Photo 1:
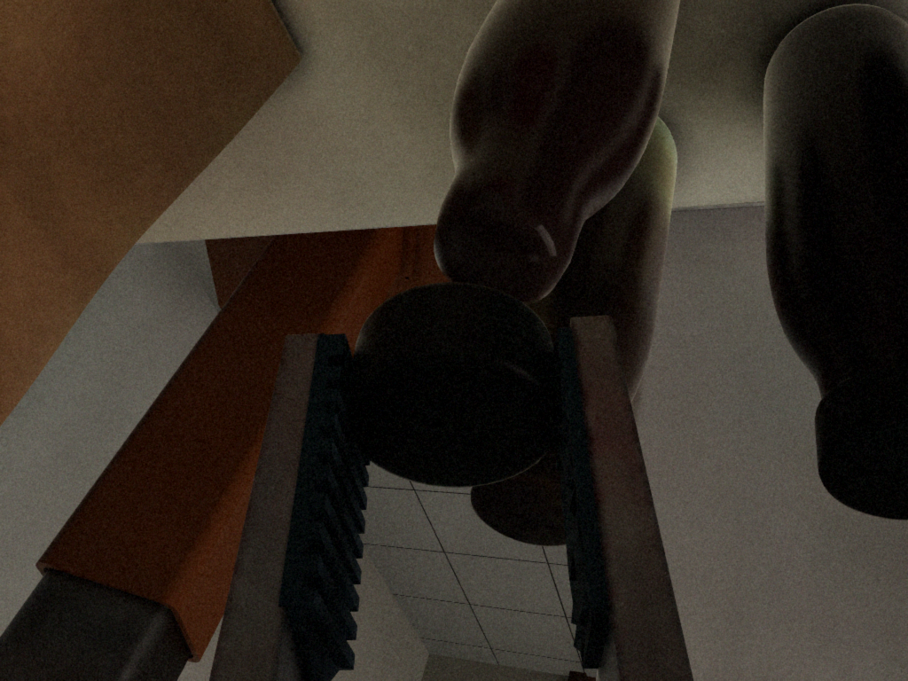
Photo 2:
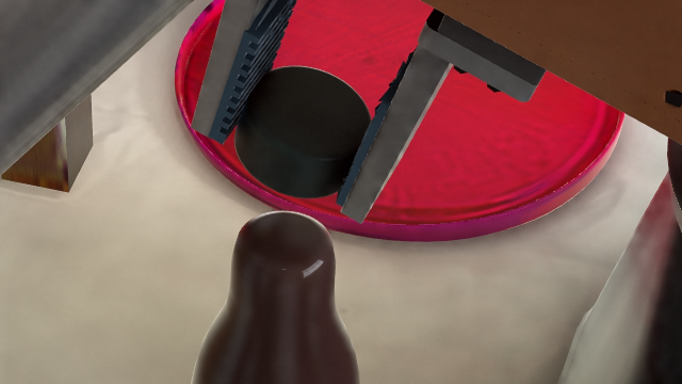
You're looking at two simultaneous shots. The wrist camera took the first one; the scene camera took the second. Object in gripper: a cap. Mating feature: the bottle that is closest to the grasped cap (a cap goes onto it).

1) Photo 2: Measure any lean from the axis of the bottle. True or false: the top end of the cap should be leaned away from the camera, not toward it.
True

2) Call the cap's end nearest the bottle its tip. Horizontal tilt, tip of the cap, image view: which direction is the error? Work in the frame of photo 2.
Left

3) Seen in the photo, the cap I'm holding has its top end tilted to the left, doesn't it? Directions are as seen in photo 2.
No

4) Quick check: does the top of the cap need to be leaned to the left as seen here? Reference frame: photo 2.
Yes.

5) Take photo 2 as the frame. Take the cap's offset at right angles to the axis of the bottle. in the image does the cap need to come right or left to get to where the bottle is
left

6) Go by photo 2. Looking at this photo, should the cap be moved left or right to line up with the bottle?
It should be moved left.

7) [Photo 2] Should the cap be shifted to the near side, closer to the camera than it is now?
Yes

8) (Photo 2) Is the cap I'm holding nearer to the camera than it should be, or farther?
It's farther than it should be.

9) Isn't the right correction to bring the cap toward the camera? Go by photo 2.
Yes
